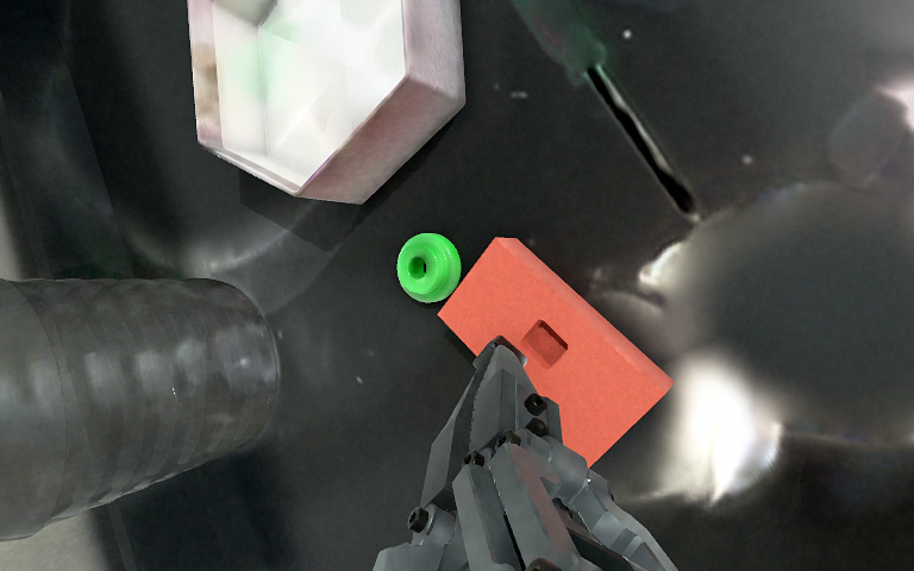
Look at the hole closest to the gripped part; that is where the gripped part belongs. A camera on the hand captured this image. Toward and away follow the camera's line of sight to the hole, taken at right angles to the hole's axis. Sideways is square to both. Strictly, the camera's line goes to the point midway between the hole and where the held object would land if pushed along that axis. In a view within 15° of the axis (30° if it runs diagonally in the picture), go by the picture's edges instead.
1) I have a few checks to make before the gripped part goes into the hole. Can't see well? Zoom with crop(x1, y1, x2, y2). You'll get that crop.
crop(440, 280, 580, 420)
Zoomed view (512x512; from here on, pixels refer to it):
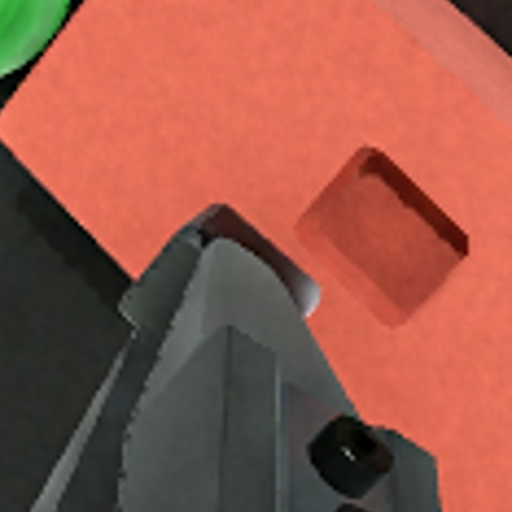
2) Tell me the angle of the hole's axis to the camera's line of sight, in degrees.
23°
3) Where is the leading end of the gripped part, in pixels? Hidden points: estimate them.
[240, 282]
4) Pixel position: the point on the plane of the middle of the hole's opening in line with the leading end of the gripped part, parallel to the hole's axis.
[341, 245]
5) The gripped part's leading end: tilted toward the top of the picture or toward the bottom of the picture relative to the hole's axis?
up
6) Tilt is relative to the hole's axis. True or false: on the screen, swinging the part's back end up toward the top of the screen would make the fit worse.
False
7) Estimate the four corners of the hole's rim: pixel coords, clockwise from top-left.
[366, 138], [477, 243], [393, 335], [287, 230]
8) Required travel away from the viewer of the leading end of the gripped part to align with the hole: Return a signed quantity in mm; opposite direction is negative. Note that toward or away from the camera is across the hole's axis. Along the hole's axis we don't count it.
-4.5
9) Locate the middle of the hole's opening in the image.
[380, 236]
